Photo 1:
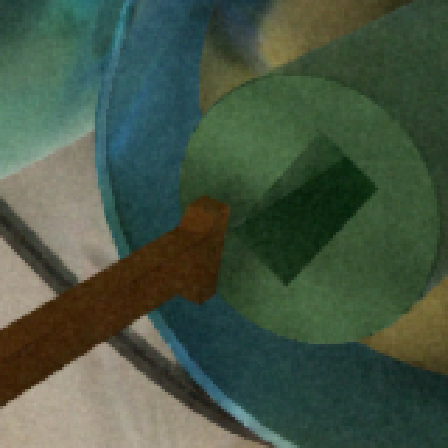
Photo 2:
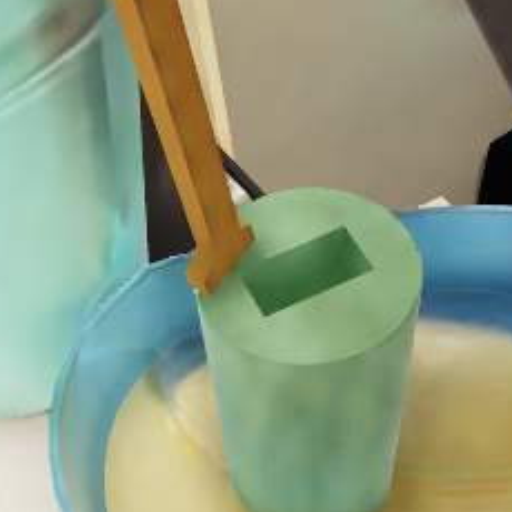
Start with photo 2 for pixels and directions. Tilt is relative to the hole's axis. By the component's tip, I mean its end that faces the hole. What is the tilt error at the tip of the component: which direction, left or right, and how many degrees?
Right, 6°

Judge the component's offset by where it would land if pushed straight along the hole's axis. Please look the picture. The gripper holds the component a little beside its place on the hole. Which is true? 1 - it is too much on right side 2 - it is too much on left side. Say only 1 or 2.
2

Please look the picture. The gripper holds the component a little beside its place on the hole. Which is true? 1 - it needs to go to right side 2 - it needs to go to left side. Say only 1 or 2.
1

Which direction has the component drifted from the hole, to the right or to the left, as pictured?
It has drifted to the left.

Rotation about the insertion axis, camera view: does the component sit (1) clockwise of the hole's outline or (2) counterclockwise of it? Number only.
2
